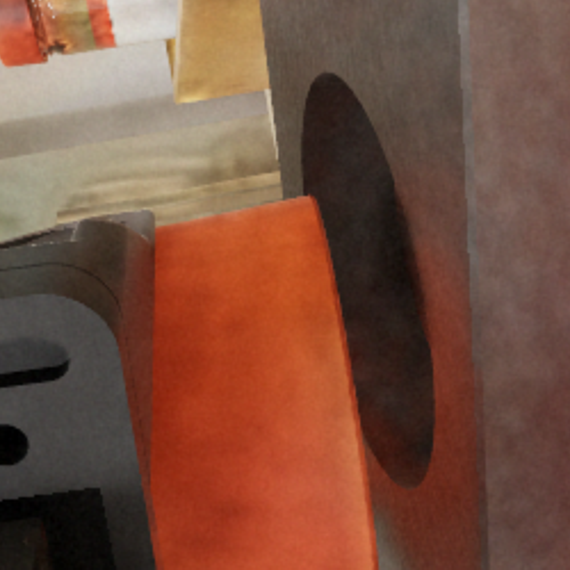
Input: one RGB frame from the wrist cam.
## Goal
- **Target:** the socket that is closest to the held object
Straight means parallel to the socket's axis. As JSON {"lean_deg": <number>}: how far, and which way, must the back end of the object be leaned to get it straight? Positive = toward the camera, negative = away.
{"lean_deg": 8}
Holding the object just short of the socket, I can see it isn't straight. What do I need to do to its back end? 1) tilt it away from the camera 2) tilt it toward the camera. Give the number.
2
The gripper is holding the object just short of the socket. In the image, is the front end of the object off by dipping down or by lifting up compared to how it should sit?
down
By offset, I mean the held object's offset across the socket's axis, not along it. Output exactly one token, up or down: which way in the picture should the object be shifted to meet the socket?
up
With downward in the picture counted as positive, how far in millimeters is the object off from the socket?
+20.9 mm
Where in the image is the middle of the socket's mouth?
(353, 275)
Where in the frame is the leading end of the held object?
(341, 397)
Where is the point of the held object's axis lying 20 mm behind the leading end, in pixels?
(231, 410)
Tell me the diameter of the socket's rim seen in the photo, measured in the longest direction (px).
425 px
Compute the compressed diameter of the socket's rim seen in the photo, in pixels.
102 px
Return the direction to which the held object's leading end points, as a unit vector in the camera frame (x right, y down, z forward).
[0.99, -0.14, -0.09]
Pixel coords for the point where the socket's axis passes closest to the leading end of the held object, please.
(319, 282)
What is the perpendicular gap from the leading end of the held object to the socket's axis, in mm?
21.0 mm
